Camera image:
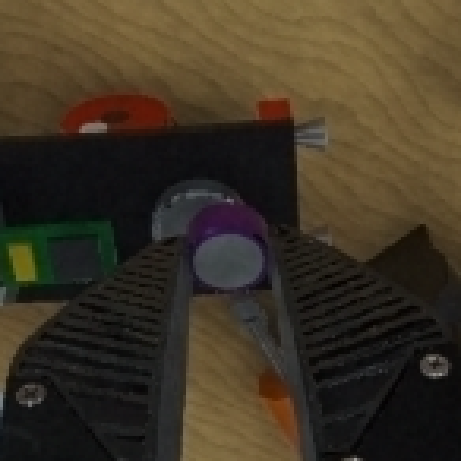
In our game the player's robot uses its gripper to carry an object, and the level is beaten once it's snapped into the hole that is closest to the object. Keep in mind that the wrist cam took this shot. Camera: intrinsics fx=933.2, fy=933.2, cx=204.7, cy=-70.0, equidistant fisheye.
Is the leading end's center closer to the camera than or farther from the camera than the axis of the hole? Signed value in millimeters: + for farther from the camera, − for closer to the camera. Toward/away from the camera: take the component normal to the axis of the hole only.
-10
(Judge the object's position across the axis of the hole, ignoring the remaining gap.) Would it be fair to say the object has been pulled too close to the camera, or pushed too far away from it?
pulled
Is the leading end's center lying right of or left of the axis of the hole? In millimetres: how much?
6 mm right
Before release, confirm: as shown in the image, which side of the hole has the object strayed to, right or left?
Right
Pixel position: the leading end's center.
[227, 234]
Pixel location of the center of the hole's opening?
[199, 232]
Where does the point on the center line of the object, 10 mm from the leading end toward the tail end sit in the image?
[228, 262]
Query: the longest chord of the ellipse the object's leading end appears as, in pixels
83
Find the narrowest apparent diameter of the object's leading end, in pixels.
66
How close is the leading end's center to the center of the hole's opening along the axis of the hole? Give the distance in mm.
16 mm
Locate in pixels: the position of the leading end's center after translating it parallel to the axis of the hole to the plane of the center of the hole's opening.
[225, 197]
